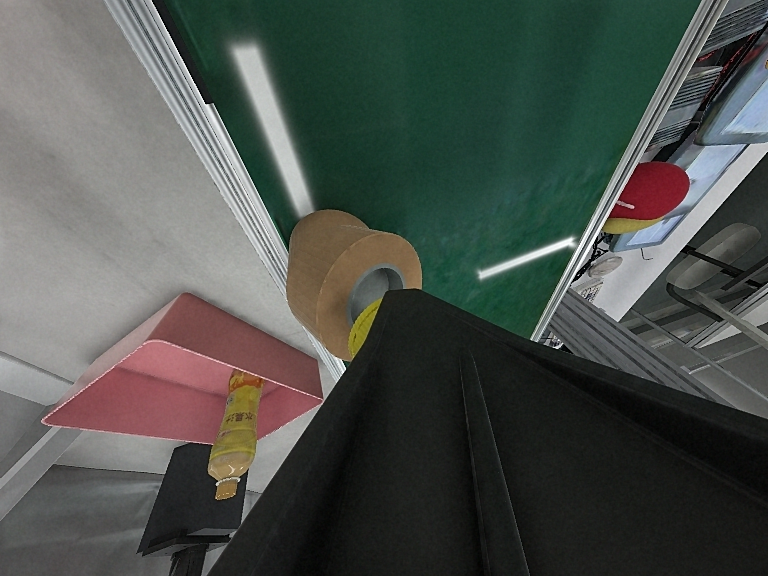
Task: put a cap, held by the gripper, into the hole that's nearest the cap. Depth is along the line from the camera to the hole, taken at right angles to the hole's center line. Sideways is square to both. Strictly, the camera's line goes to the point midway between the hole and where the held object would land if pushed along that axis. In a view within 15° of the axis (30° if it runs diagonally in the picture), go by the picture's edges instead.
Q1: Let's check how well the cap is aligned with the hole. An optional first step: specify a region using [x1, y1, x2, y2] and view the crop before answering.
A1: [250, 220, 480, 450]
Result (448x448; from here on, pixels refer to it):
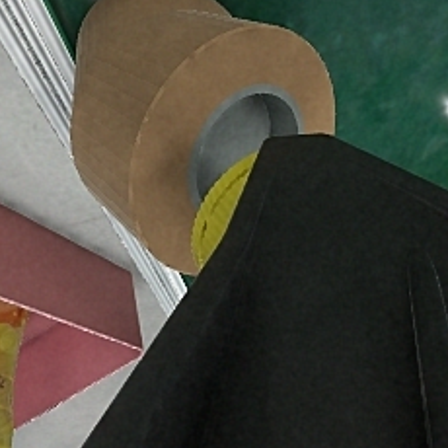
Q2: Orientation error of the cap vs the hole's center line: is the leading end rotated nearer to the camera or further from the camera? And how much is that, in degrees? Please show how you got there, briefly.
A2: Leading end at [261, 217]
10 mm back along its center line: [292, 245]
If it were straight, that would be at [297, 240]
The difference has a component of 1.8 px nearer to the camera
At about 2.99 px/mm, that's 1.8 / 2.99 = 0.6 mm
Its back end leans asin(0.6 / 10) = 3° that way, so its leading end points further from the camera
=> further, 3°
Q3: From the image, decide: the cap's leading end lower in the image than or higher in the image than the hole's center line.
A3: lower
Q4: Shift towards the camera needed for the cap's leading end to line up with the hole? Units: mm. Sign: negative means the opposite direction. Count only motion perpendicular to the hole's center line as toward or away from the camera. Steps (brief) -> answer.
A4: Leading end at [261, 217], hole at [252, 158]
Gap along the axis ≈ 20.8 mm
Pushed straight in, it lands at [202, 179]
Its miss has a component of 32.0 px nearer to the camera
Scale that way ≈ 2.9 px/mm
Offset = 32.0 / 2.9 = 11.0 mm
=> -11.0
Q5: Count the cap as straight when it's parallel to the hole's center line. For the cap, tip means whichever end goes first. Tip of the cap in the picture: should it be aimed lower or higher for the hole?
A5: lower
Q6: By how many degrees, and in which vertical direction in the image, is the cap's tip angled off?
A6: 7° up
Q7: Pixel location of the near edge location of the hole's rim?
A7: [209, 130]
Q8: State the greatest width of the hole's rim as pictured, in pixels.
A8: 134 px
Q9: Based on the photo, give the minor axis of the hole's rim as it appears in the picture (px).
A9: 91 px
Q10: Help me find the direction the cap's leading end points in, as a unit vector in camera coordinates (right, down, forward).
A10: [-0.56, -0.37, 0.74]
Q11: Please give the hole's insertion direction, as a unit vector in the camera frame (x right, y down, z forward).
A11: [-0.66, -0.30, 0.69]
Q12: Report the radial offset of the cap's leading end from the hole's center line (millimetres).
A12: 15.1 mm
